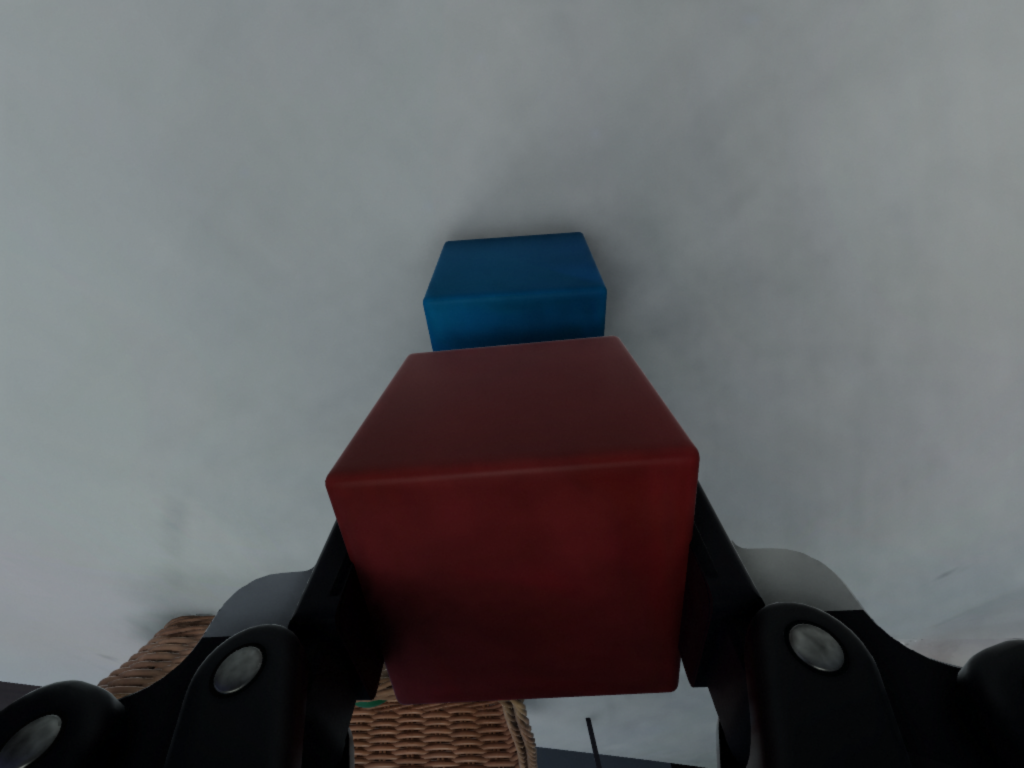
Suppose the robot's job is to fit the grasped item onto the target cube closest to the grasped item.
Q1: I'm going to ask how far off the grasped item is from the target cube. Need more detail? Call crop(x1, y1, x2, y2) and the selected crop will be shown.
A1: crop(90, 138, 720, 768)
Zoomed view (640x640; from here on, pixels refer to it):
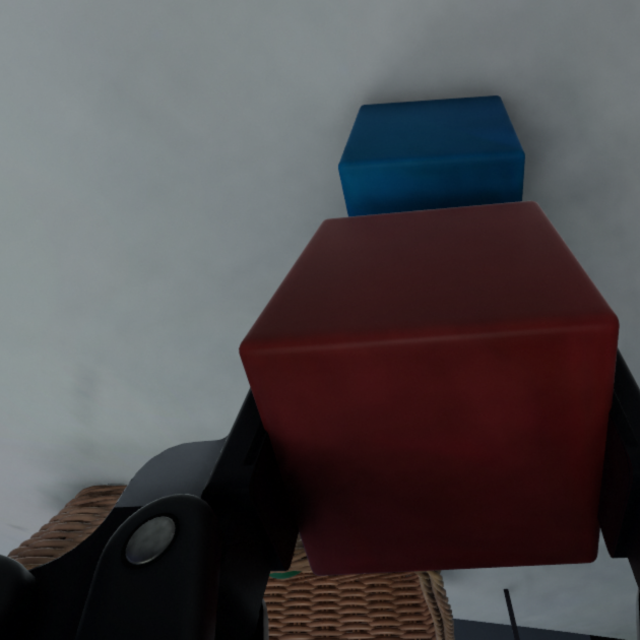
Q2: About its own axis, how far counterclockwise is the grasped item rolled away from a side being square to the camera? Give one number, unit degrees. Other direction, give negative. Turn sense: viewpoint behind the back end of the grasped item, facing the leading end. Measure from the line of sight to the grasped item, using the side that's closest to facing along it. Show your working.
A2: Across its leading end, its midline runs from (341, 308) to (537, 293)
Square to the camera, that would run from (339, 302) to (536, 299)
So it's rolled about 4° counterclockwise
Final answer: +4
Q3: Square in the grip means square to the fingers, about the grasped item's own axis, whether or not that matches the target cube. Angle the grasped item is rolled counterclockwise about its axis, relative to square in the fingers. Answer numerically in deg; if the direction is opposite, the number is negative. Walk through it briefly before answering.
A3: Across its leading end, its midline runs from (341, 308) to (537, 293)
Square in the fingers, that would run from (340, 307) to (537, 294)
So it's rolled about 1° counterclockwise
Final answer: +1
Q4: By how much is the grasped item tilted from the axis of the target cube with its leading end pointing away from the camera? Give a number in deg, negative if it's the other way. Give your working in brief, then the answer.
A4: Leading end at (437, 301)
30 mm back along its center line: (439, 382)
If it were straight, that would be at (440, 406)
The difference has a component of 20.5 px toward the camera
At about 3.15 px/mm, that's 20.5 / 3.15 = 6.5 mm
Its back end leans asin(6.5 / 30) = 13° that way, so its leading end points away from the camera
Final answer: +13
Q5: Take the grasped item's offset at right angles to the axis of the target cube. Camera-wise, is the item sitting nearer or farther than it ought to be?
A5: farther
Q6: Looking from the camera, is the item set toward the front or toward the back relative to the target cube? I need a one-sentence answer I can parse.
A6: It is set toward the back.
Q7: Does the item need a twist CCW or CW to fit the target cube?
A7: It needs a 2° twist CW.
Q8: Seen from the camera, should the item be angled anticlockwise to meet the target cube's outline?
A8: No
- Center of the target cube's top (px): (436, 236)
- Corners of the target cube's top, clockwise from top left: (335, 164), (527, 152), (517, 294), (365, 302)
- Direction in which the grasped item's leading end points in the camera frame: [0.01, -0.41, 0.91]
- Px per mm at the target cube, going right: 3.4
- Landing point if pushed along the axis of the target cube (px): (436, 243)
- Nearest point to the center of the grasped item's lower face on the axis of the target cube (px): (437, 294)
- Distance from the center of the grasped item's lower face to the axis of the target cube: 2.3 mm
